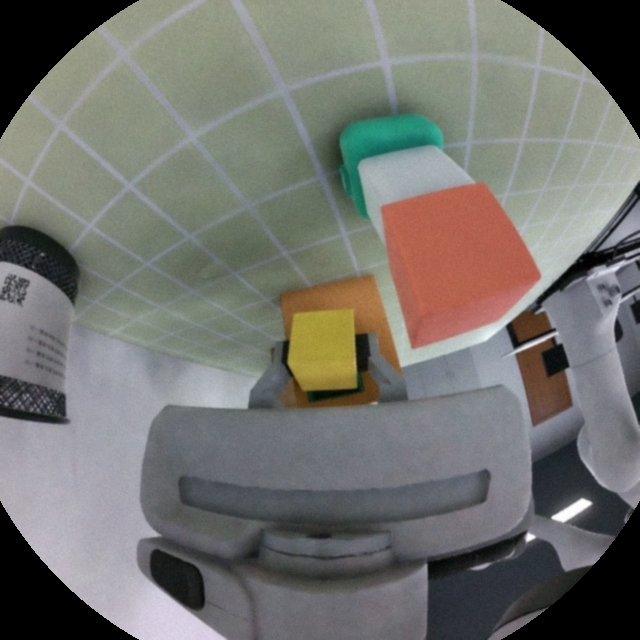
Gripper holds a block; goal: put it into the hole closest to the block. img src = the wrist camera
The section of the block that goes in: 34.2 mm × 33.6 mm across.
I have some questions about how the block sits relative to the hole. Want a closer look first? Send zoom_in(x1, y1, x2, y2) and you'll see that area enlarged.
zoom_in(280, 290, 410, 420)
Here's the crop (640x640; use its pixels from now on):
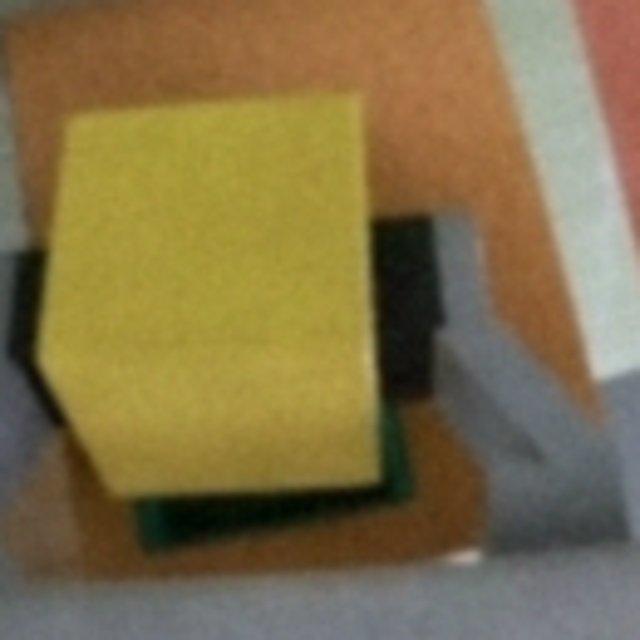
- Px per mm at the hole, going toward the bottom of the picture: 6.9
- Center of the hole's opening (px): (254, 397)
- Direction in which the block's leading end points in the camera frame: [0.15, 0.61, 0.78]
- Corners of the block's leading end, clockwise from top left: (123, 273), (370, 257), (383, 487), (108, 498)
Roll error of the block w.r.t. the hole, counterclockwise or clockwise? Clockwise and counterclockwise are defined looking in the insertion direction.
Clockwise
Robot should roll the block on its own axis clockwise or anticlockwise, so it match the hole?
anticlockwise
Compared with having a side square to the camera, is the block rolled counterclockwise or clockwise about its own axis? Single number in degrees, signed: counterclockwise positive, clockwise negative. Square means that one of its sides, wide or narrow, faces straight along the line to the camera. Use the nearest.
-13
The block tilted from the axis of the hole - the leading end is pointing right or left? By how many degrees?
Right, 3°
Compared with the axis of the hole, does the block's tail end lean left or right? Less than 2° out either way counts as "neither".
Left
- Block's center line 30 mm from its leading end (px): (213, 247)
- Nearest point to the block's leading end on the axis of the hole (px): (246, 374)
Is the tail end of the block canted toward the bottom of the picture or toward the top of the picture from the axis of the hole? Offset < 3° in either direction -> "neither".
Up
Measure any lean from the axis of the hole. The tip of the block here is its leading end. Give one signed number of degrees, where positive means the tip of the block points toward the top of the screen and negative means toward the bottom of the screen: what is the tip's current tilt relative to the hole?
-17
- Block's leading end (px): (245, 374)
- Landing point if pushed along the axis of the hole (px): (253, 397)
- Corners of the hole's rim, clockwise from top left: (108, 303), (352, 252), (406, 493), (150, 544)
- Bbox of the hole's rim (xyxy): [108, 252, 406, 544]
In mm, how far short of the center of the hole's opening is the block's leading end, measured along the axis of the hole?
Can't tell exactly when looking along the axis: about 6 to 25 mm. A side view would help.
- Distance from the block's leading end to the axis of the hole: 0 mm
